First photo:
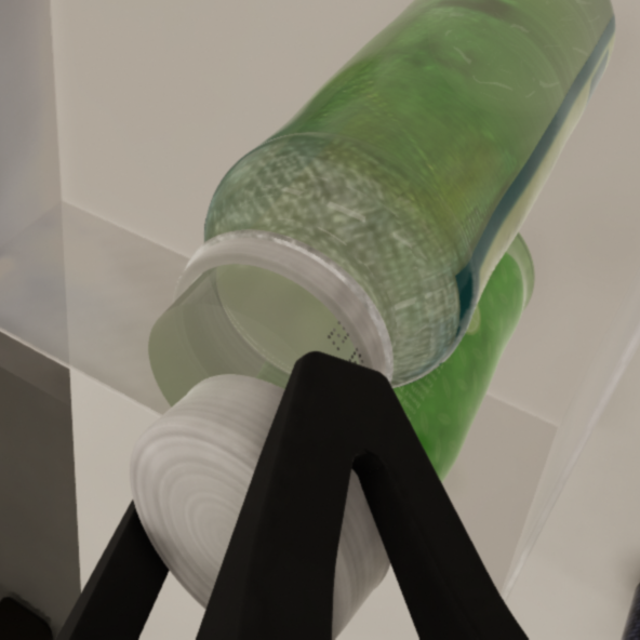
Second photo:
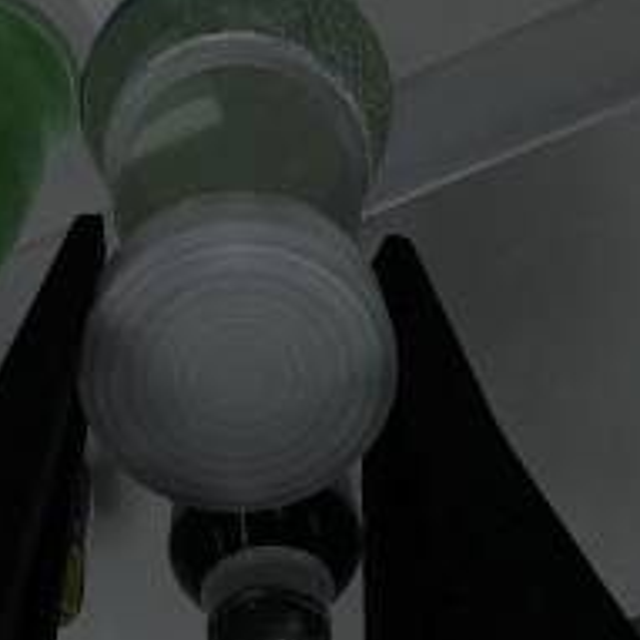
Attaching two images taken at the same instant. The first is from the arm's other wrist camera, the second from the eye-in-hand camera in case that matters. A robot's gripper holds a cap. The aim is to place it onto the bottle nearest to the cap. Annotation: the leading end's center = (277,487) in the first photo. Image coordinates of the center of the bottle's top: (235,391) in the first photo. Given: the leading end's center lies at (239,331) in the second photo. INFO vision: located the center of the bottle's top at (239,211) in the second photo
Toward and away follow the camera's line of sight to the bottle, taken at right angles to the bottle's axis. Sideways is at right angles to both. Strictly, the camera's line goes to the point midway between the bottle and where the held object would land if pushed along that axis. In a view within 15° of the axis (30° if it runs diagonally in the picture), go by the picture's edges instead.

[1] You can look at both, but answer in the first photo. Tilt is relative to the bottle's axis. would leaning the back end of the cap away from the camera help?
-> yes

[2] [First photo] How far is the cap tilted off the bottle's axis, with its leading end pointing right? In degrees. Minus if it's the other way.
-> 9

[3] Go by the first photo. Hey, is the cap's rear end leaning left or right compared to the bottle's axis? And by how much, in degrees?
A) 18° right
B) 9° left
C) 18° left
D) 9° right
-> B

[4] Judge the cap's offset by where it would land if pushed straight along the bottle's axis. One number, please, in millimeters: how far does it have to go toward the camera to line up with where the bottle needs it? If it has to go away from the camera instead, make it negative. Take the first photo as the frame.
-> +2.4 mm

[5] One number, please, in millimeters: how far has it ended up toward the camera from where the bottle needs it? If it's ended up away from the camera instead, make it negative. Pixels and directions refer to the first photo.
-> -2.4 mm
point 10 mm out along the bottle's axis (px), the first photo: (202,432)
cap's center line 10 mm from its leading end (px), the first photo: (237,529)
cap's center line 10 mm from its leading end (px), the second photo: (240,367)
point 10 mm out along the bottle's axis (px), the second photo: (239,247)
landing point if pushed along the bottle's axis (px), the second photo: (239,298)
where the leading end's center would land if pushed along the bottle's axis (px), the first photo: (300,451)
